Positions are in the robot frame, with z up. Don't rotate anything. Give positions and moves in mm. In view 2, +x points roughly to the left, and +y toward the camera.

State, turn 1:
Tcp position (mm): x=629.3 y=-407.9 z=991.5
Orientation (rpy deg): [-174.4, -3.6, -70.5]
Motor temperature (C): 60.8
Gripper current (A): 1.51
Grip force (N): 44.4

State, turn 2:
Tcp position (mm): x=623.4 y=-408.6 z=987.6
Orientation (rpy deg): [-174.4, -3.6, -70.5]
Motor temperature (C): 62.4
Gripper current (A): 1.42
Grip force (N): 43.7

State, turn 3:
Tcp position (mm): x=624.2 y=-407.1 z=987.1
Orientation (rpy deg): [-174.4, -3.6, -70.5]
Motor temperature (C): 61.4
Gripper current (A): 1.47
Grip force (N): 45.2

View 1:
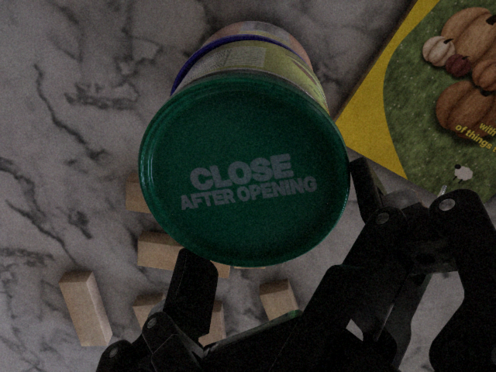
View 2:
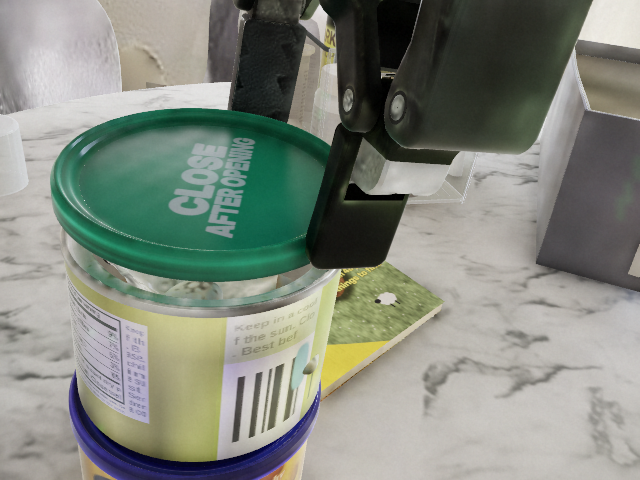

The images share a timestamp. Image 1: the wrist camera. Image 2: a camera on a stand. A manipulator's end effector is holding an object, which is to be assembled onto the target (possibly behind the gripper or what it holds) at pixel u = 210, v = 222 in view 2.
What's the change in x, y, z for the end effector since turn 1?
x=-5.1 y=0.8 z=-4.4
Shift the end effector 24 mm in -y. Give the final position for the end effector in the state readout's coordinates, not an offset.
x=624.2 y=-431.1 z=987.1
